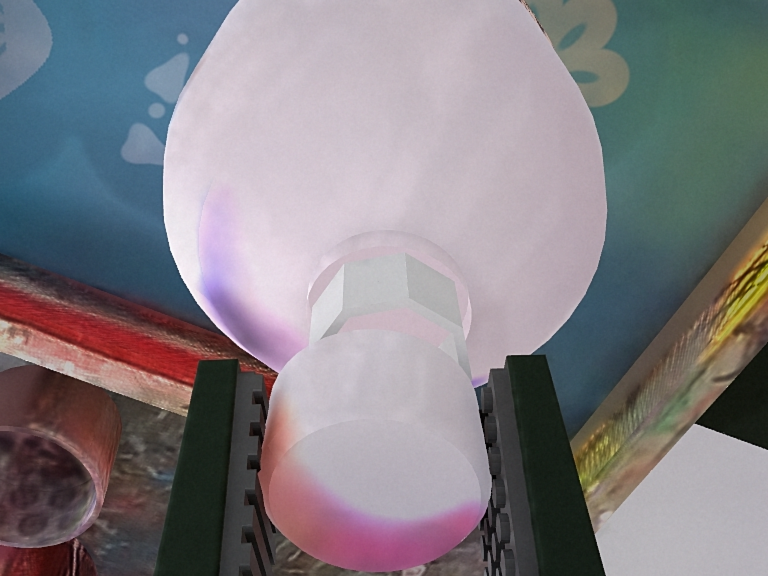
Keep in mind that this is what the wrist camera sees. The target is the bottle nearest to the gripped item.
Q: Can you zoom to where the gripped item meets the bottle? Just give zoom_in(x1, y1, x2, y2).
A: zoom_in(230, 230, 540, 540)
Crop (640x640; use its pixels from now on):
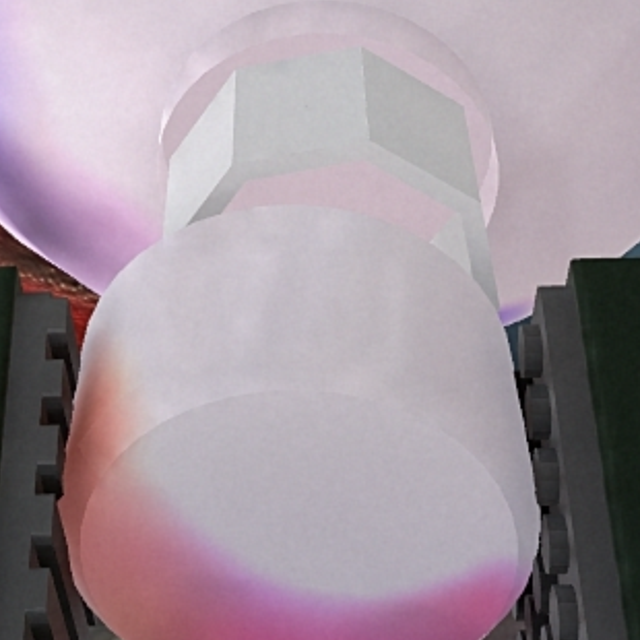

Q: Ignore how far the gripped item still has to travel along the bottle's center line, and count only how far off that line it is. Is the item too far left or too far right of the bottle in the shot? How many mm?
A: Left, 2 mm

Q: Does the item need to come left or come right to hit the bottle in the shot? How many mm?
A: Right, 2 mm

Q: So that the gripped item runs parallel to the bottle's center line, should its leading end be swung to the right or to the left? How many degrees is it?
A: 0°

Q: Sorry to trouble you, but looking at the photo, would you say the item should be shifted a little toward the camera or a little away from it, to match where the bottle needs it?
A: toward

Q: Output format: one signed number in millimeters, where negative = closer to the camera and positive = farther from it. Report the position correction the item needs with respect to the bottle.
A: -4

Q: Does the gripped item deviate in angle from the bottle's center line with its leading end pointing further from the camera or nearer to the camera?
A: Further
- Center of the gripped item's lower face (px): (298, 380)
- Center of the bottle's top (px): (333, 284)
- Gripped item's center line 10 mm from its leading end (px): (300, 485)
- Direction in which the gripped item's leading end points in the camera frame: [-0.03, -0.49, 0.87]
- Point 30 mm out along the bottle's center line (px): (349, 638)
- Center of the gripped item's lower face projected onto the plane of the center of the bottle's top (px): (297, 330)
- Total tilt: 2°
